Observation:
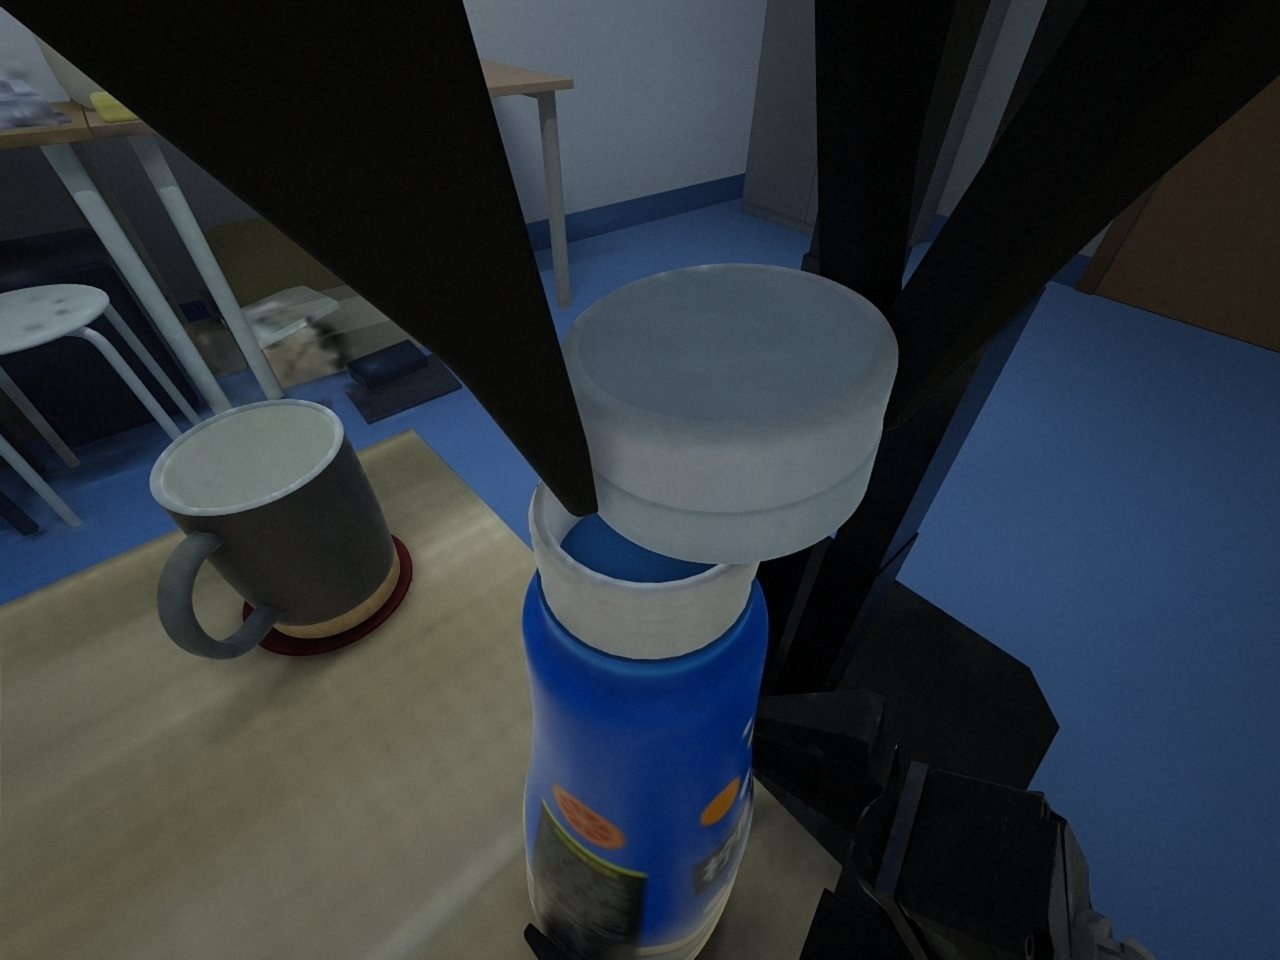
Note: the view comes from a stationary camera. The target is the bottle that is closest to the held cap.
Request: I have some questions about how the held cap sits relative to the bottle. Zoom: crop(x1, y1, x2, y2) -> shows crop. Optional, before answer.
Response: crop(380, 170, 1080, 870)
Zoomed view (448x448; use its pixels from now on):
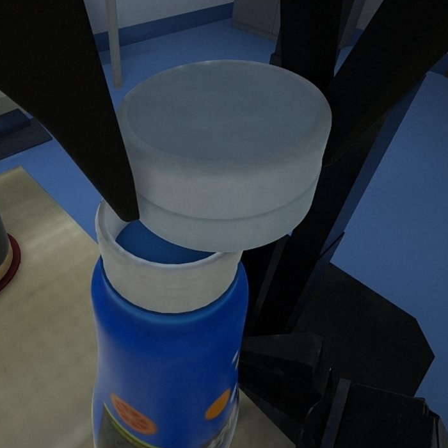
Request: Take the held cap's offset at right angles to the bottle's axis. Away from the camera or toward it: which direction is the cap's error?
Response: Away from the camera.
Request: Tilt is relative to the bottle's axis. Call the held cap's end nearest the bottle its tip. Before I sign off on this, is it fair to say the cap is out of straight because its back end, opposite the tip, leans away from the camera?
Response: No
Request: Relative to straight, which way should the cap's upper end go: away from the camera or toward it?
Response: Its upper end should go away from the camera.
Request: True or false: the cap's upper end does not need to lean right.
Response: false
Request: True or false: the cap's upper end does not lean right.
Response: true
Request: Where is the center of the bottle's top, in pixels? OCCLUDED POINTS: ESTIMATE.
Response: x=171, y=210
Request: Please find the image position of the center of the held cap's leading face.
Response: x=217, y=181
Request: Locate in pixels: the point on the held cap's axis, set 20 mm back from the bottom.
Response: x=218, y=102
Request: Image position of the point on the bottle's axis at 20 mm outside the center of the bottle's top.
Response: x=173, y=136
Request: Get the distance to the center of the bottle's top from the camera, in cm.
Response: 8.1 cm
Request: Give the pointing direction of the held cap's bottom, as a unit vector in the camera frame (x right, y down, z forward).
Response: [0.10, 0.71, 0.70]
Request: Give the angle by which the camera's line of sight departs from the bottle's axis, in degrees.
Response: 45.1°
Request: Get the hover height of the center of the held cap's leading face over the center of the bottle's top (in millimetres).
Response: 5.3 mm
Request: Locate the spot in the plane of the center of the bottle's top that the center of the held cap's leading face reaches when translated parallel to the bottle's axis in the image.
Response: x=215, y=198
